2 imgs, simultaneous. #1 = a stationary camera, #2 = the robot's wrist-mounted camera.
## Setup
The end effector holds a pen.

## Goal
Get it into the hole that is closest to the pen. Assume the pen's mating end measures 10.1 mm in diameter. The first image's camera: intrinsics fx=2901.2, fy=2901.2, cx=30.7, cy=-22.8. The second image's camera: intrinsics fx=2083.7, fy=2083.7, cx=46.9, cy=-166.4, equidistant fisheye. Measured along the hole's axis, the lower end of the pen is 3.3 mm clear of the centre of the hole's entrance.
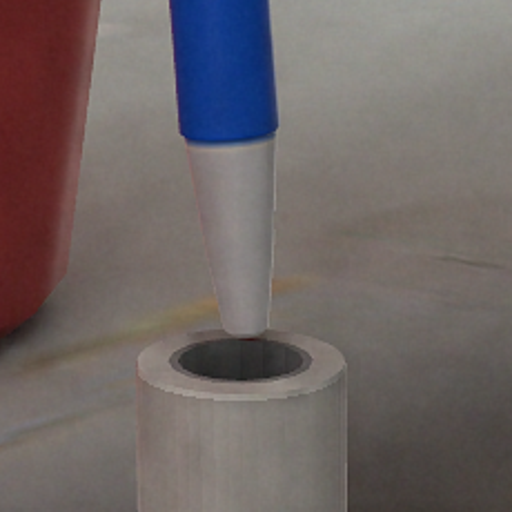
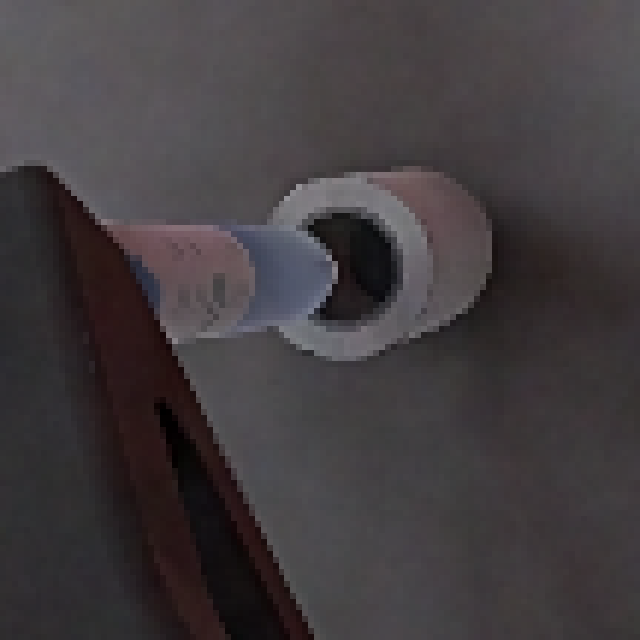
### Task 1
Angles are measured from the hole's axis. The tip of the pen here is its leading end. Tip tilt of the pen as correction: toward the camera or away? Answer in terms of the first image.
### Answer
As correction, the tip should be tilted 4.2° away from the camera.
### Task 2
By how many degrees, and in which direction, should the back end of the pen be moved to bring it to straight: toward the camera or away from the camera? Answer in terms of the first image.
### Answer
4.2°, toward the camera
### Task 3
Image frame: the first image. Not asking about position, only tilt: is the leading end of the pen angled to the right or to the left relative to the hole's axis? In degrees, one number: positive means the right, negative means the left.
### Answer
3.9
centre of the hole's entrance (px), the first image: [240, 360]
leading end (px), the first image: [246, 335]
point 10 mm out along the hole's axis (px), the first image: [239, 266]
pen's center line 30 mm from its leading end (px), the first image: [223, 45]
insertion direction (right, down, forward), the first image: [0.02, 0.98, 0.19]
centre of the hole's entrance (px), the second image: [342, 268]
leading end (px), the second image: [318, 271]
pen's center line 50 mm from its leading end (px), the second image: [226, 280]
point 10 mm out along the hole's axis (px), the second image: [320, 273]
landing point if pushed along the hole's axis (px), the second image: [325, 269]
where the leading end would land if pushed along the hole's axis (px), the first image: [247, 366]
